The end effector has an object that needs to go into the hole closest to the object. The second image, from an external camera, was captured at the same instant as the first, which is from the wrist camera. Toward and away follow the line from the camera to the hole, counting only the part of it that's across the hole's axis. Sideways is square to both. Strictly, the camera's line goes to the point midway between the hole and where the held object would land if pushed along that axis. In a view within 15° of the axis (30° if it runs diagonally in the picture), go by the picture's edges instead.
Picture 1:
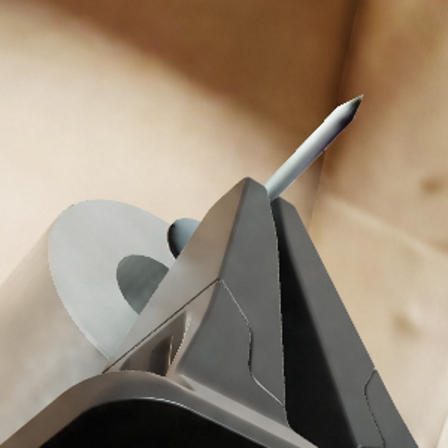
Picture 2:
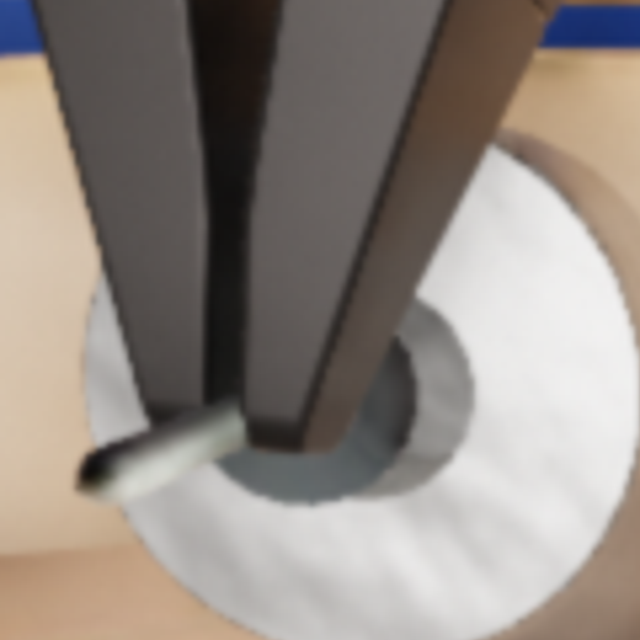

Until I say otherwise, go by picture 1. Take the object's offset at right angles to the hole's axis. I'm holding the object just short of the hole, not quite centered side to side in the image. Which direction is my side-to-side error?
Rightward.
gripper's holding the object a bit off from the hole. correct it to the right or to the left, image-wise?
to the left
